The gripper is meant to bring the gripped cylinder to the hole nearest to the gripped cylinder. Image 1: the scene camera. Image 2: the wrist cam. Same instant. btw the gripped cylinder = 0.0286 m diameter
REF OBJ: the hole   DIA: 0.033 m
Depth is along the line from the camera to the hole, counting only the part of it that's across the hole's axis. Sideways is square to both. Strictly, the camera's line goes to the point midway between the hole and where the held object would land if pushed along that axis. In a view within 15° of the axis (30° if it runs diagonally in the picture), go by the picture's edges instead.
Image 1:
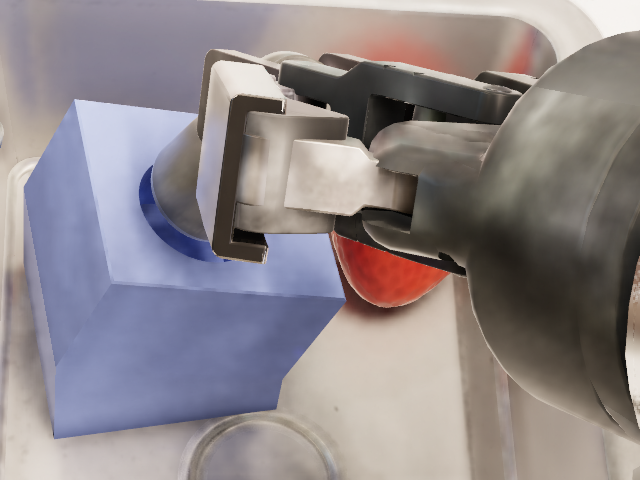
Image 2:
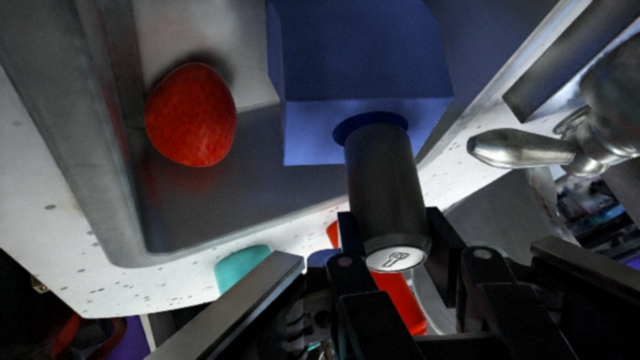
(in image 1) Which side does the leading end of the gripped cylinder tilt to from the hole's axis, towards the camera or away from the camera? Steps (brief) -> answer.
Leading end at [198, 192]
10 mm back along its center line: [217, 176]
If it were straight, that would be at [214, 169]
The difference has a component of 3.6 px towards the camera
At about 2.81 px/mm, that's 3.6 / 2.81 = 1.3 mm
Its tail end leans asin(1.3 / 10) = 7° that way, so its leading end points away from the camera
So: away

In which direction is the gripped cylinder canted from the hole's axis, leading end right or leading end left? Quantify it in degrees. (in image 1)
left, 9 degrees

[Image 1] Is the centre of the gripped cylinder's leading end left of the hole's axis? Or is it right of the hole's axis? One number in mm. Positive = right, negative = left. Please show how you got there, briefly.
Leading end at [198, 192], hole at [199, 208]
Gap along the axis ≈ 5.2 mm
Pushed straight in, it lands at [190, 204]
Its miss has a component of 9.6 px left
Scale that way ≈ 3.94 px/mm
Offset = 9.6 / 3.94 = 2.4 mm
So: -2.4

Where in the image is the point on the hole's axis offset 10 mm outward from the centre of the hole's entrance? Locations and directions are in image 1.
[214, 185]

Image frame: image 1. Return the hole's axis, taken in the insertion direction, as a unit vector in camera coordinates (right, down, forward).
[-0.44, 0.57, 0.70]

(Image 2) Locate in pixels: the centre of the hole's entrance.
[370, 131]

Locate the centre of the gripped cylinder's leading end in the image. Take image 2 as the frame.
[376, 143]

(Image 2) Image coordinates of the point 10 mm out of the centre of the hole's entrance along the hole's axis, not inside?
[373, 152]

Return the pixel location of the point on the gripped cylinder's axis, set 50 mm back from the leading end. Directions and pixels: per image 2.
[393, 249]

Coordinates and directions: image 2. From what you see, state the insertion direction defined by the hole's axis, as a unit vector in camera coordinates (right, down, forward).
[-0.08, -0.92, 0.39]

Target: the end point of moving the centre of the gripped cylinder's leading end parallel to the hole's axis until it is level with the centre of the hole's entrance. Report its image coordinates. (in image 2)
[374, 132]
